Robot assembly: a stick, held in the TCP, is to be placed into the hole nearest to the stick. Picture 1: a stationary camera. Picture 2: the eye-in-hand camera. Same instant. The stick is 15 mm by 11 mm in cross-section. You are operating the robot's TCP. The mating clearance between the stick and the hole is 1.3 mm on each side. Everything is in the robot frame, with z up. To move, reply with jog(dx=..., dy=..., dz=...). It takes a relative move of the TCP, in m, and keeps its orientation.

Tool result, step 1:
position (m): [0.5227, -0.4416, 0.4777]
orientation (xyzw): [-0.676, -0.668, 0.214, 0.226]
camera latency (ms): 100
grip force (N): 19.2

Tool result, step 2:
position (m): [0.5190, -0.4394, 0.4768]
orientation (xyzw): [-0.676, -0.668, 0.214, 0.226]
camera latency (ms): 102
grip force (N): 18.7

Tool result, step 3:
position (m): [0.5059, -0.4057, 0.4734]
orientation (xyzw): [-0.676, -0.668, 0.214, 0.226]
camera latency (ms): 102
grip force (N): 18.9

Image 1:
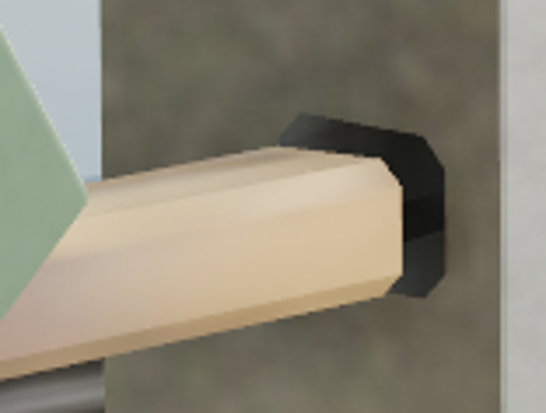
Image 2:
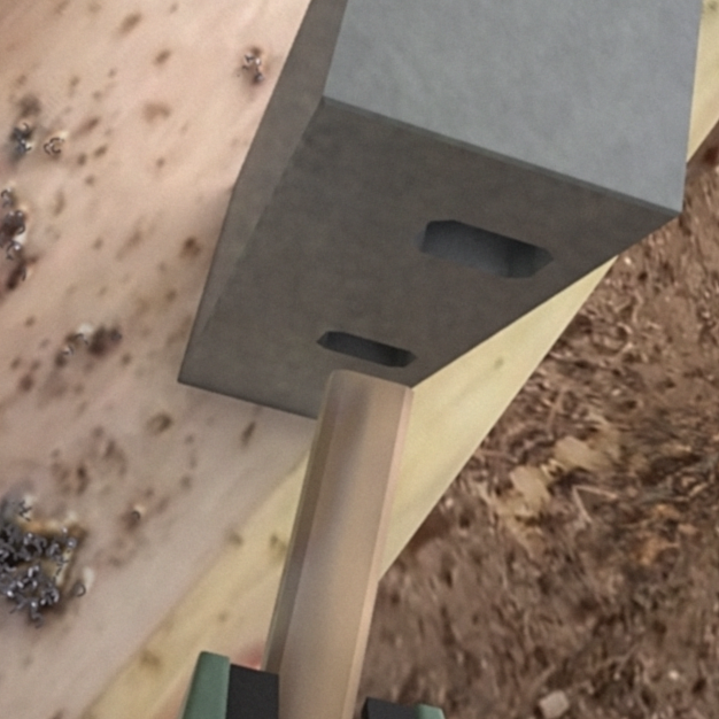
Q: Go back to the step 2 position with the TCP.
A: jog(dx=0.0131, dy=-0.0337, dz=0.0034)
